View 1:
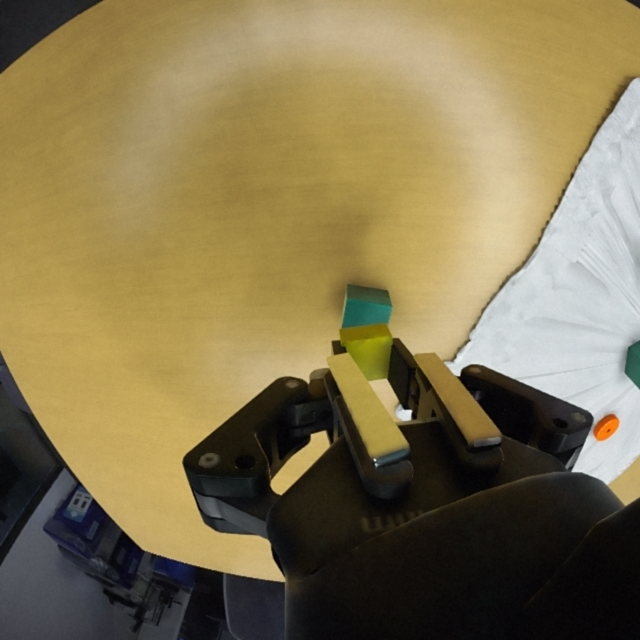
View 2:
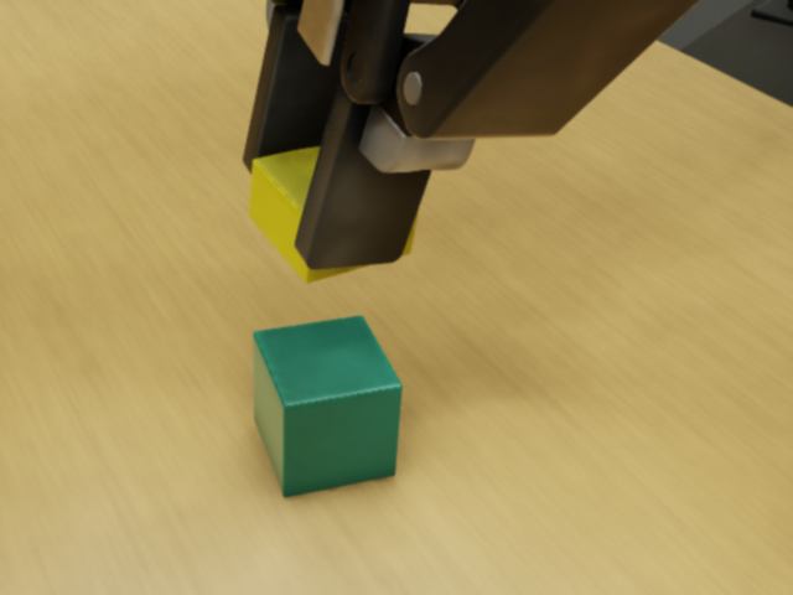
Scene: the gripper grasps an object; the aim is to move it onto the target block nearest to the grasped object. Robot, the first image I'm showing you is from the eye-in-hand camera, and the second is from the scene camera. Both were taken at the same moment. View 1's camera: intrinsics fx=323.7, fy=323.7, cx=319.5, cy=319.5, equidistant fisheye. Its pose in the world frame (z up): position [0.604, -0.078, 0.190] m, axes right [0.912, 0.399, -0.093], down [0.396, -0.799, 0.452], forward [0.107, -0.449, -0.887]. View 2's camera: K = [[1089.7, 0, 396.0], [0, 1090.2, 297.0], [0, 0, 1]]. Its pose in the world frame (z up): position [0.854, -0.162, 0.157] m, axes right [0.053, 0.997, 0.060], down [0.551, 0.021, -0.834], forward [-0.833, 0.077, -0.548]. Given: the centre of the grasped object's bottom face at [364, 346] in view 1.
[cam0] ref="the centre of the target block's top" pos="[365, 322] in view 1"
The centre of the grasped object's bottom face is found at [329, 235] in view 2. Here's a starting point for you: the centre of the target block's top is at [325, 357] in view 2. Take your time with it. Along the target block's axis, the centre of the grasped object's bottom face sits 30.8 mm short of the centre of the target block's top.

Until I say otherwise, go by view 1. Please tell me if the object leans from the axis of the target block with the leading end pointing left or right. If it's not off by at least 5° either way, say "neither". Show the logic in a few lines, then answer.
Leading end at [364, 346]
10 mm back along its center line: [367, 356]
If it were straight, that would be at [364, 356]
The difference has a component of 2.5 px right
At about 1.92 px/mm, that's 2.5 / 1.92 = 1.3 mm
Its rear end leans asin(1.3 / 10) = 7° that way, so its leading end points left
Final answer: left
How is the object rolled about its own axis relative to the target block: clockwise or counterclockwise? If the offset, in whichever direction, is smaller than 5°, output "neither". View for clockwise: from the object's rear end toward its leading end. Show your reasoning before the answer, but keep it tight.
Across its leading end, its midline runs from [340, 349] to [386, 343]
Matched to the target block, that would run from [341, 344] to [386, 348]
So it's rolled about 14° counterclockwise
Final answer: counterclockwise
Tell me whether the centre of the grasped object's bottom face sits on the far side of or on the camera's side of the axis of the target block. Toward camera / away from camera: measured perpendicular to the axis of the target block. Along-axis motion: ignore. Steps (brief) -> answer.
View 1: leading end at [364, 346], target block at [365, 322]
View 2: leading end at [329, 235], target block at [325, 357]
Let g be the gap along the axis, d the offset away from view 1's camera, and s the offset to the right in view 1
s ≈ -1.9 mm
In view 1 it looks 13.1 mm out along the axis: 0.46 g + 0.89 d + 0.01 s = 13.1
In view 2 it looks 26.1 mm out along the axis: 0.8 g - 0.31 d - 0.51 s = 26.1
Solving: g = 30.9 mm, d = -1.2 mm
Final answer: camera's side
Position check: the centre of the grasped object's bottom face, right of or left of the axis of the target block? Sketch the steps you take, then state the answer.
Leading end at [364, 346], target block at [365, 322]
Gap along the axis ≈ 30.8 mm
Pushed straight on, it lands at [362, 320]
Its miss has a component of 3.0 px left
Scale that way ≈ 1.58 px/mm
Offset = 3.0 / 1.58 = 1.9 mm
Final answer: left
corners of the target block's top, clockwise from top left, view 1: [346, 298], [393, 306], [383, 344], [339, 337]
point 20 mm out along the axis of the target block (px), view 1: [367, 338]
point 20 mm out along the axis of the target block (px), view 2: [328, 283]
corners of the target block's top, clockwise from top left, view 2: [251, 330], [363, 313], [404, 385], [283, 406]
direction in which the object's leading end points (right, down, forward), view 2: [-0.14, 0.77, 0.63]
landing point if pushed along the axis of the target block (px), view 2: [325, 351]
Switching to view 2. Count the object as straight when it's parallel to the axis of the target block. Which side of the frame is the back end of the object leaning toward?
Right
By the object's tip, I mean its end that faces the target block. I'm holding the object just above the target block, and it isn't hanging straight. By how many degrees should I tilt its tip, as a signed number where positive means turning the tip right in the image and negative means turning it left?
4°
